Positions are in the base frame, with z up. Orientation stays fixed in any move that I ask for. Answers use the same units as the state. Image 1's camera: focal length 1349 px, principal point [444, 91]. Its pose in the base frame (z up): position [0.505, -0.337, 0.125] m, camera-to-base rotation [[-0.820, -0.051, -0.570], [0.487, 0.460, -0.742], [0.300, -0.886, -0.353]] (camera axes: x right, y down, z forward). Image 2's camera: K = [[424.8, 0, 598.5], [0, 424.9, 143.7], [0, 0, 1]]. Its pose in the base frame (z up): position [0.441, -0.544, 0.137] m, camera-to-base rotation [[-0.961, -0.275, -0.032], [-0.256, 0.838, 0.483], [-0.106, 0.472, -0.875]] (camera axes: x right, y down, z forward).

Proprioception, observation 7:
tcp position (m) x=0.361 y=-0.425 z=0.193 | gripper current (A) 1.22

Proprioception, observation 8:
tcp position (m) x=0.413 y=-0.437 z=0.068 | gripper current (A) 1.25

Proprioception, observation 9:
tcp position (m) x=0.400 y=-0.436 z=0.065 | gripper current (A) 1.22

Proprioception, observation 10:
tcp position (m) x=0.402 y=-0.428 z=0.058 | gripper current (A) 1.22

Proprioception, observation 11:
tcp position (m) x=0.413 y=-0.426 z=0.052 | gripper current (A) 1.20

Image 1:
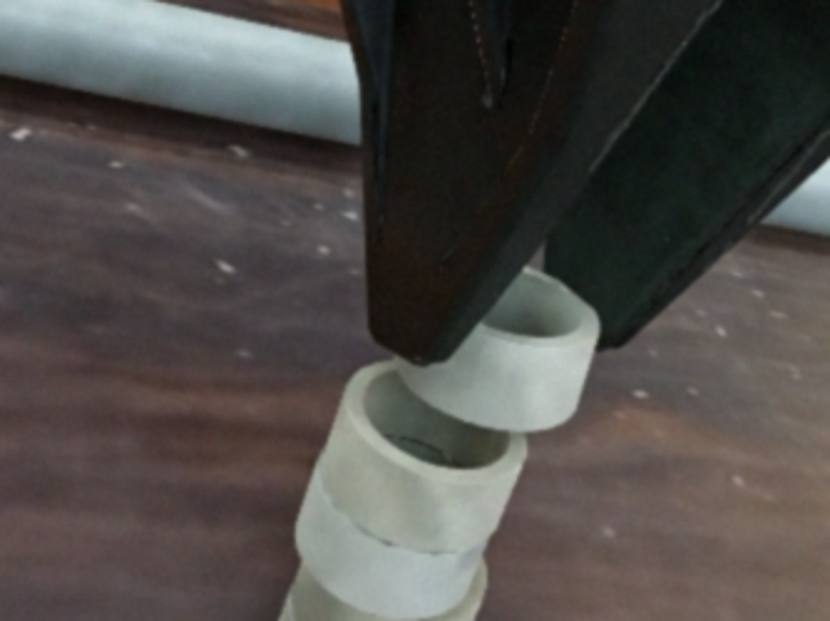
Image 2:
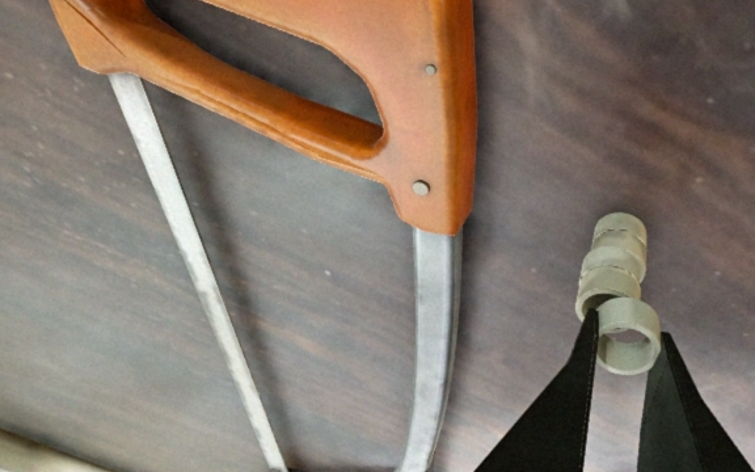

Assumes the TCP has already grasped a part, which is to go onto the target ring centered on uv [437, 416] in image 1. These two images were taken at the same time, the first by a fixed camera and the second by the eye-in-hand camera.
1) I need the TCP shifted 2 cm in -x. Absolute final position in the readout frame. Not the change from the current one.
x=0.393 y=-0.426 z=0.052
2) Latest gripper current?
1.20 A
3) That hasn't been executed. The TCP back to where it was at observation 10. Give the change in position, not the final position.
x=-0.011 y=-0.002 z=0.006
